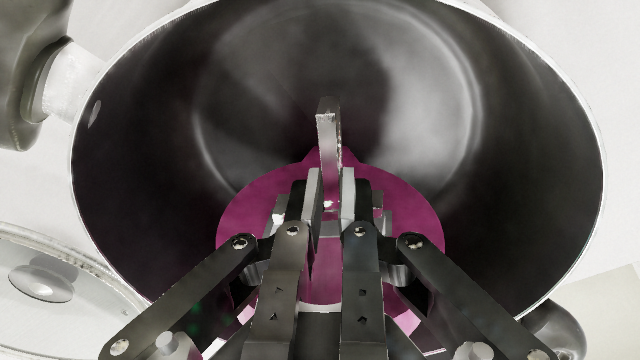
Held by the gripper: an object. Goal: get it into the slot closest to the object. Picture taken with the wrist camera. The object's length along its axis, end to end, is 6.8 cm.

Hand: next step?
Tilt the object's back end 5° to the right and 6° away from the viewer, pivoting on its leading end. Then push it straight in.
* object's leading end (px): (329, 212)
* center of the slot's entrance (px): (329, 223)
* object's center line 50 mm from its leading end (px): (321, 139)
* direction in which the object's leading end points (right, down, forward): [0.09, 0.70, 0.71]
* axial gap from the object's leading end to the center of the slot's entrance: 9 mm
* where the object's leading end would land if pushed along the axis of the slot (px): (329, 223)
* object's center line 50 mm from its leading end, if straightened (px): (331, 131)
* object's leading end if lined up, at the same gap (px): (329, 212)
